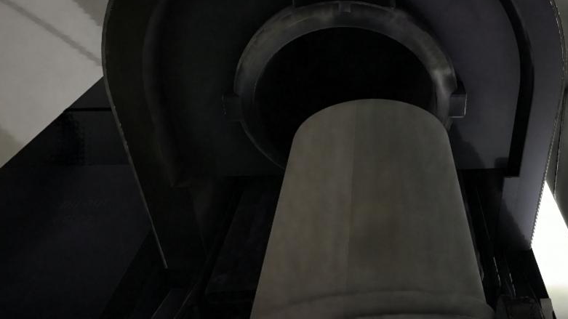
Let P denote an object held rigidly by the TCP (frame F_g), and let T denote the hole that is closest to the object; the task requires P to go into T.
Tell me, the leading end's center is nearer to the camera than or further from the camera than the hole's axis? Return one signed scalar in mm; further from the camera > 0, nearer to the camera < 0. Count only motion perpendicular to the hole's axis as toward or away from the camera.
3
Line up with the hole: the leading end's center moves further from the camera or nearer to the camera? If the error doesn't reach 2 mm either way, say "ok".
Nearer
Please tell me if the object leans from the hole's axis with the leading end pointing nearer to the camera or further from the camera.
Nearer
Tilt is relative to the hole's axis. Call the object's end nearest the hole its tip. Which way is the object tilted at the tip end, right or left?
Left
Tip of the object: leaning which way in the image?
Left
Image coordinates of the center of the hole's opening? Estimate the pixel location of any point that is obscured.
(348, 109)
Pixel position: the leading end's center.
(372, 144)
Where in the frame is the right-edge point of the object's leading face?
(447, 145)
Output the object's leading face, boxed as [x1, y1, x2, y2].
[293, 96, 448, 182]
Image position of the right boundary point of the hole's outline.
(436, 114)
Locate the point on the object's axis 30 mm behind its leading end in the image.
(372, 273)
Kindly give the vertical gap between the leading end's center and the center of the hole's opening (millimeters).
10 mm
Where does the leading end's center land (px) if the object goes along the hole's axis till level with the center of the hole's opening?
(373, 121)
